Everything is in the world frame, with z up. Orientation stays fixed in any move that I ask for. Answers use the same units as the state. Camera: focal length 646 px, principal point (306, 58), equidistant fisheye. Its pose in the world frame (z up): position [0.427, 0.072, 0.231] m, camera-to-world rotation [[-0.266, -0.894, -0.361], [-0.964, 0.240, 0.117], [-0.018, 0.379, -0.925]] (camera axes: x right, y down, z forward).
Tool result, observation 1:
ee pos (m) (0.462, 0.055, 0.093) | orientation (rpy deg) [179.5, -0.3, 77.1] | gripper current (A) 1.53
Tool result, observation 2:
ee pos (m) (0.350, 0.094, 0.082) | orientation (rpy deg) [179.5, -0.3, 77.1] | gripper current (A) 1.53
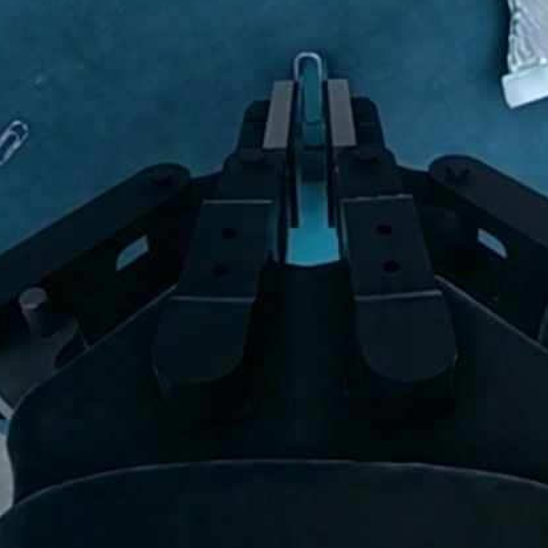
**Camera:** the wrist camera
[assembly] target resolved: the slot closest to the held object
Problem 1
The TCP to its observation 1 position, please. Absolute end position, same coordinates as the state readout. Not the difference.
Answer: (0.462, 0.055, 0.093)
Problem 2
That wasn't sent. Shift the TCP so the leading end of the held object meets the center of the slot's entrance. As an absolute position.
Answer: (0.347, 0.095, 0.077)
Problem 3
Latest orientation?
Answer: [179.5, -0.3, 77.1]
